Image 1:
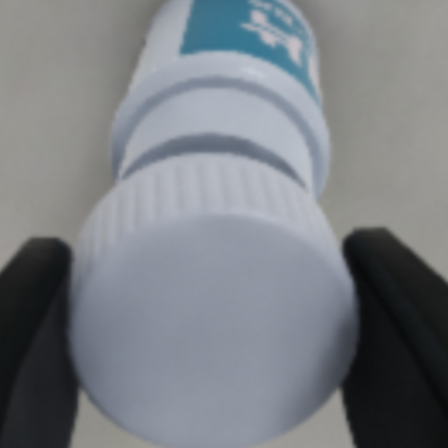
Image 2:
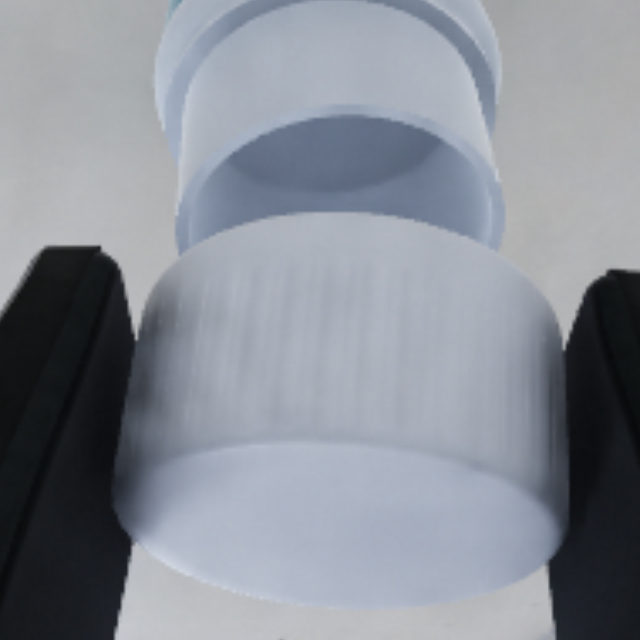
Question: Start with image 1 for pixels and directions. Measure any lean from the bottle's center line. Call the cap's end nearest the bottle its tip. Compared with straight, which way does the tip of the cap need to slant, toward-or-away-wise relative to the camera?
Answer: Toward the camera
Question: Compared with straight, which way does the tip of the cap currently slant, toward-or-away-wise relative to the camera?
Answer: Away from the camera
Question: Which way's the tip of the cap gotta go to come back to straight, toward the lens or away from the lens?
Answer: Toward
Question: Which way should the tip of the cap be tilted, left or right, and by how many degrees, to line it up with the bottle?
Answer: Right, 7 degrees
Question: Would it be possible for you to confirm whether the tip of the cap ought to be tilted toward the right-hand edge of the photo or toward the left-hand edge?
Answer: It ought to be tilted toward the right-hand edge.
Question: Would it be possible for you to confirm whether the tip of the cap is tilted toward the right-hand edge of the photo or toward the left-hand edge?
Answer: It is tilted toward the left-hand edge.
